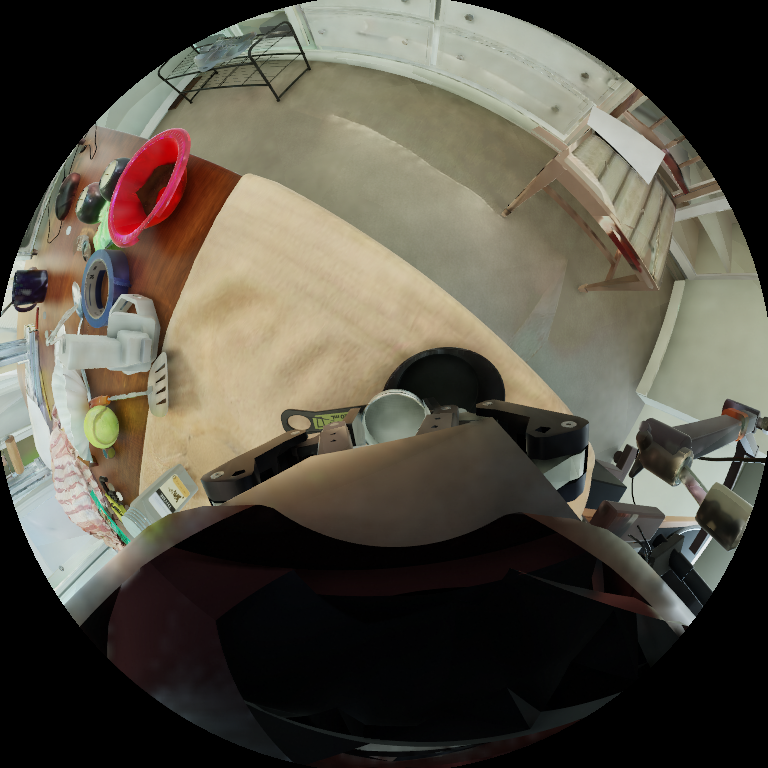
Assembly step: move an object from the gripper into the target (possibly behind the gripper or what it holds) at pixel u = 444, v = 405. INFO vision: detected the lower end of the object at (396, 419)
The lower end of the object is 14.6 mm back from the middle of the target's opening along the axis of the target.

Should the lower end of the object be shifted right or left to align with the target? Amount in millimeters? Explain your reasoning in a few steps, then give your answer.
Leading end at (396, 419), target at (444, 405)
Gap along the axis ≈ 14.6 mm
Pushed straight in, it lands at (396, 412)
Its miss has a component of 48.4 px left
Scale that way ≈ 1.43 px/mm
Offset = 48.4 / 1.43 = 33.8 mm
Final answer: 33.8 mm right
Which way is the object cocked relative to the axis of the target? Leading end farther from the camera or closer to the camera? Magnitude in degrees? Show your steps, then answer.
Leading end at (396, 419)
10 mm back along its center line: (395, 425)
If it were straight, that would be at (395, 425)
The difference has a component of 0.4 px farther from the camera
At about 1.51 px/mm, that's 0.4 / 1.51 = 0.3 mm
Its back end leans asin(0.3 / 10) = 2° that way, so its leading end points closer to the camera
Final answer: 2 degrees closer
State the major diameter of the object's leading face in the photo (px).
64
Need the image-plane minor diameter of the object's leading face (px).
59
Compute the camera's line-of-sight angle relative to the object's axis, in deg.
22
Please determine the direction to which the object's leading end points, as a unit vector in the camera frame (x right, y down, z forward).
[0.06, -0.25, 0.97]
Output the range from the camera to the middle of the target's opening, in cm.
19.0 cm
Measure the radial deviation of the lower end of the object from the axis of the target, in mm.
34.0
